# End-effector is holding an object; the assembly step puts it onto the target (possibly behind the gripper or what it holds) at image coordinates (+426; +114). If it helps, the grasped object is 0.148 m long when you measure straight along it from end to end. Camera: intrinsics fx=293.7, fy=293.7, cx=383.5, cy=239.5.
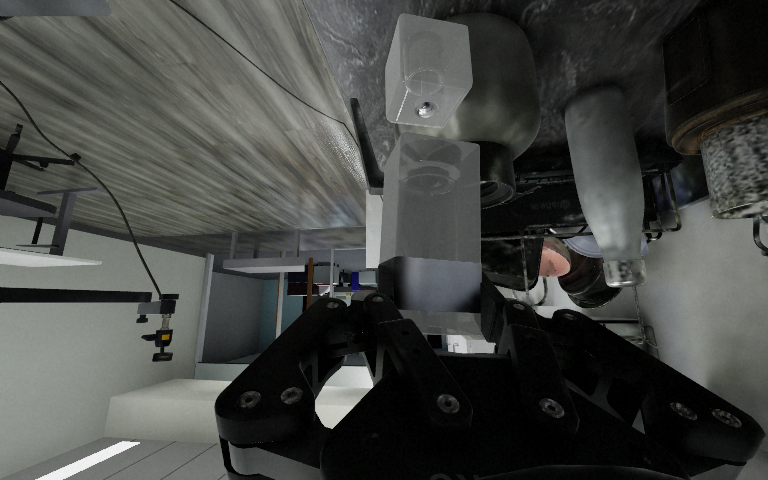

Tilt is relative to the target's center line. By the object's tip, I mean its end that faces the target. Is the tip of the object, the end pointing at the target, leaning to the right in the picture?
Yes

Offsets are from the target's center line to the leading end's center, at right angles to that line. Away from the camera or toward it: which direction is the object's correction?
Away from the camera.
